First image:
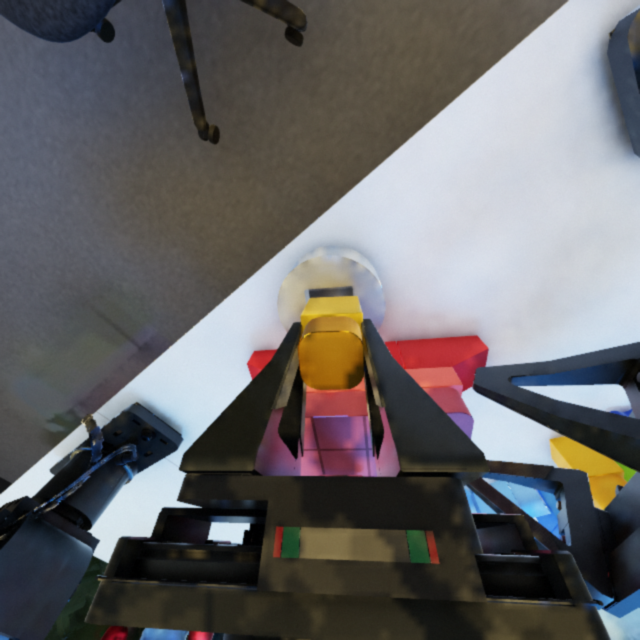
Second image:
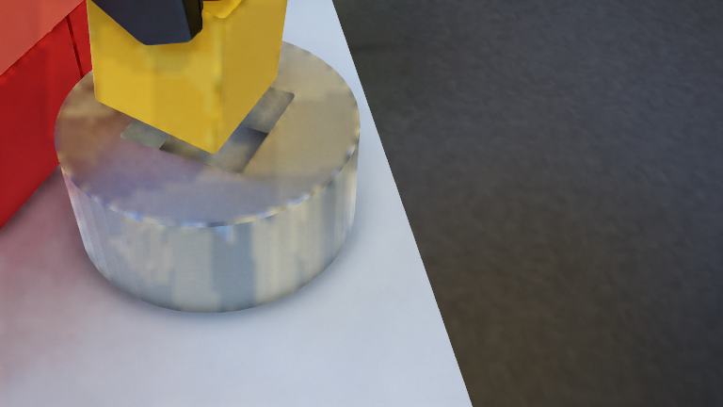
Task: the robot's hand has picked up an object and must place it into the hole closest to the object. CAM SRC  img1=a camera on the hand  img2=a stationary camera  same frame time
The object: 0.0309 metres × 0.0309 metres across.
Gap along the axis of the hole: 9.3 mm
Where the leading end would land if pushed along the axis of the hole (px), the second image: (193, 118)
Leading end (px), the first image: (334, 320)
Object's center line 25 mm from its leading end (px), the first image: (333, 334)
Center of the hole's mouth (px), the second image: (210, 114)
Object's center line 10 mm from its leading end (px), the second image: (190, 55)
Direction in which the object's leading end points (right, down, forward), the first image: [0.08, -0.31, 0.95]
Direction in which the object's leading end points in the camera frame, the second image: [-0.19, 0.62, 0.76]
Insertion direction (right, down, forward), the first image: [0.09, -0.46, 0.88]
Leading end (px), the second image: (189, 87)
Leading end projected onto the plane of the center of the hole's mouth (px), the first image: (334, 313)
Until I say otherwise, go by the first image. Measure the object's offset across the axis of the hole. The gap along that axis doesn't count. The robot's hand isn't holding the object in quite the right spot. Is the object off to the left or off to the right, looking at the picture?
It's off to the right.
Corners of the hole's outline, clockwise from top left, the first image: (304, 289), (352, 285), (355, 329), (310, 331)
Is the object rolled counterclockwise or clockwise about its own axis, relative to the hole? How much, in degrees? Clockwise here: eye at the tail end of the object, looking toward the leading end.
Clockwise, 2°
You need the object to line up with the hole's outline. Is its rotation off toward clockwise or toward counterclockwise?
It's off toward clockwise.
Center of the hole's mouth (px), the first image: (330, 310)
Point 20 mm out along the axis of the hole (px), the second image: (203, 46)
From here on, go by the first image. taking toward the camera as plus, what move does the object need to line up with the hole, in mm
+2.5 mm
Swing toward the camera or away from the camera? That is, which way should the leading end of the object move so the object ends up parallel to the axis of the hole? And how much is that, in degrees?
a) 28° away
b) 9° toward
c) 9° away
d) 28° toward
b
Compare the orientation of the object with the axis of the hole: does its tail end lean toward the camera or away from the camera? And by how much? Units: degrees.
Toward, 9°
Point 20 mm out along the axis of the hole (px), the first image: (328, 323)
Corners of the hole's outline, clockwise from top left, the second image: (184, 63), (296, 94), (240, 174), (117, 137)
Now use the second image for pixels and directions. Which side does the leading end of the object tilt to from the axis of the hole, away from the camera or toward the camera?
Away
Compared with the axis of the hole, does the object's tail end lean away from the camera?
No
